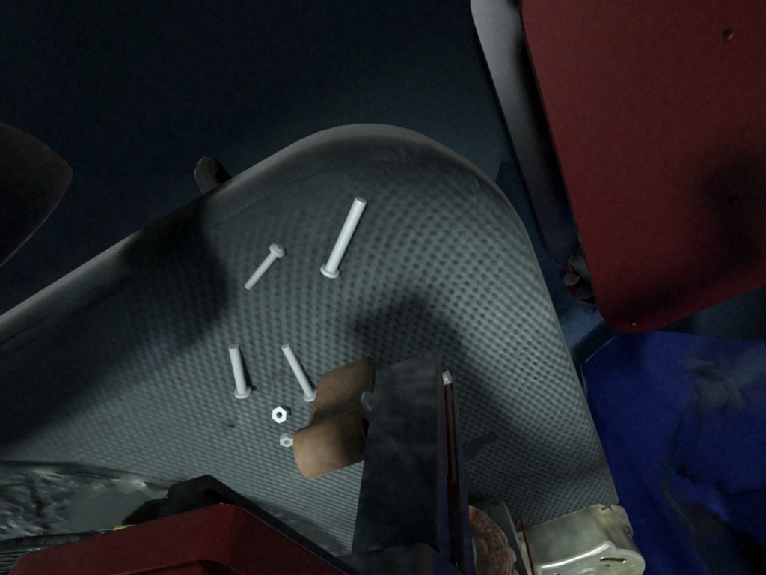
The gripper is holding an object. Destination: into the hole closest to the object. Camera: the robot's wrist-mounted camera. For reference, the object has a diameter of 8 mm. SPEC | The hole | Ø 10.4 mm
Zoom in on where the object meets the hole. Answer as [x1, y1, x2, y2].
[310, 340, 440, 470]
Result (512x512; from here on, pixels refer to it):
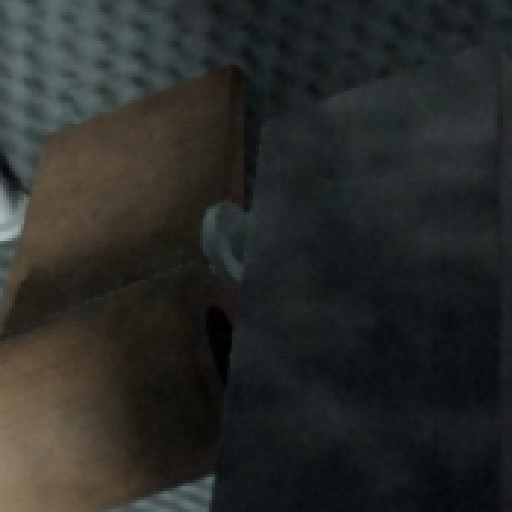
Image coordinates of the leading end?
(215, 249)
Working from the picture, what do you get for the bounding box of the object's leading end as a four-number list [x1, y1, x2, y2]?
[192, 208, 236, 290]
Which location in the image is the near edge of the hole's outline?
(214, 364)
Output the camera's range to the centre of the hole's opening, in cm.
17.4 cm
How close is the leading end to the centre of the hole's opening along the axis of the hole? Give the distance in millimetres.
2.8 mm
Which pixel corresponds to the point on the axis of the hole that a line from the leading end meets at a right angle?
(255, 347)
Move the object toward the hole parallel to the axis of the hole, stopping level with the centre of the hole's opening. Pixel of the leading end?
(188, 259)
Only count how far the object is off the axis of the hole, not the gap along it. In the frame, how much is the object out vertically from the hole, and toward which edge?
9.8 mm, toward the top edge
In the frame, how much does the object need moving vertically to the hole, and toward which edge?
9.8 mm, toward the bottom edge
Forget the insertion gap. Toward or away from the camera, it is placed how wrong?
Too much toward the camera
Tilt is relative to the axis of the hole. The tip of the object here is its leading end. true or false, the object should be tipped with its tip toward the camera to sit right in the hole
true
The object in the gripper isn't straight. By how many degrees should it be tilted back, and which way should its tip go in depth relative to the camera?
13°, tip toward the camera
